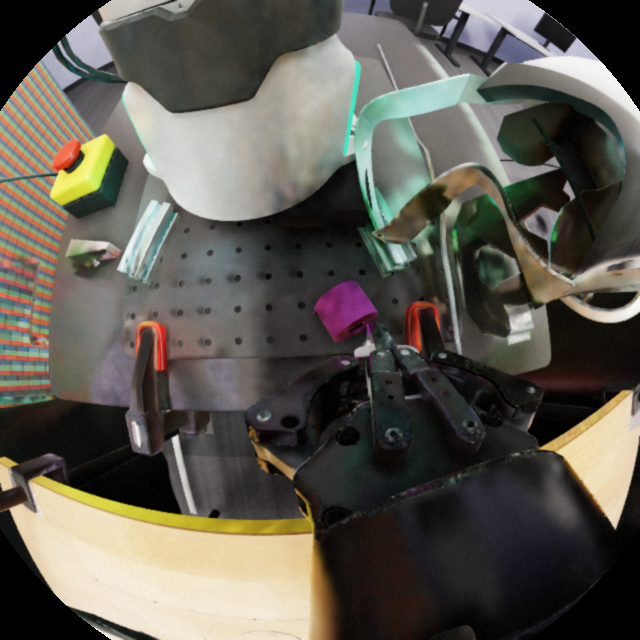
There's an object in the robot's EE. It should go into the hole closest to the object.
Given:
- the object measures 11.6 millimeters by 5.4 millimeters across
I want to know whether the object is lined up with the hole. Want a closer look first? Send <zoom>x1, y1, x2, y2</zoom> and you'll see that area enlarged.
<zoom>300, 290, 400, 390</zoom>
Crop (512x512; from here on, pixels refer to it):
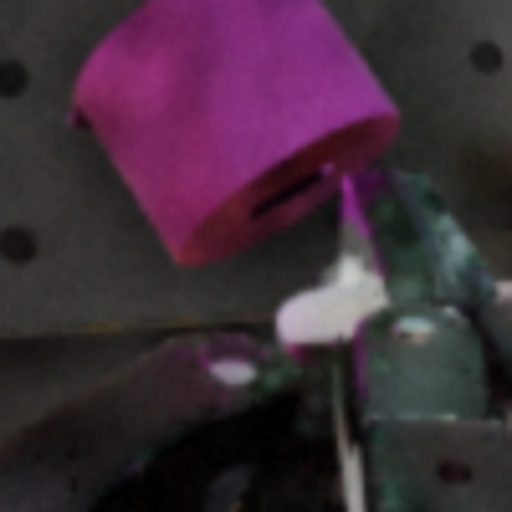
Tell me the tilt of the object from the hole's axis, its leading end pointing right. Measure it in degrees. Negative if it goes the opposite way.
0
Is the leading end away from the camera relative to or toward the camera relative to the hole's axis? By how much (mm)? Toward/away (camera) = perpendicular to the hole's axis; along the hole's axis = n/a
Can't tell exactly from this view: probably between 5.0 mm toward and 8.0 mm away. I'd look again from closer, or from another side.
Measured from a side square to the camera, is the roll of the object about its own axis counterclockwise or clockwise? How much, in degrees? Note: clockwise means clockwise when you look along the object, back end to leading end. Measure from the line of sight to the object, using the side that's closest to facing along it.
Unclear from this view: somewhere between 32° clockwise and 4° clockwise. A closer look or another angle would help.
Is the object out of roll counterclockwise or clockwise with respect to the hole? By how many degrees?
Unclear from this view: probably between 14° clockwise and 14° counterclockwise. A closer look or another angle would help.
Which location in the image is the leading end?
(334, 261)
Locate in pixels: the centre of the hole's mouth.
(290, 192)
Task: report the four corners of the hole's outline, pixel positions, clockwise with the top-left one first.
(251, 208), (333, 161), (327, 177), (248, 223)
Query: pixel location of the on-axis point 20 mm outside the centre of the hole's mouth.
(372, 317)
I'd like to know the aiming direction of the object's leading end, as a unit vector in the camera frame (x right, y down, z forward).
[-0.49, -0.81, 0.32]
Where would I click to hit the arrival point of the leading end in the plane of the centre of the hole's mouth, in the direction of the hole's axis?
(292, 196)
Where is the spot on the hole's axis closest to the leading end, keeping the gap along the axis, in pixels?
(333, 257)
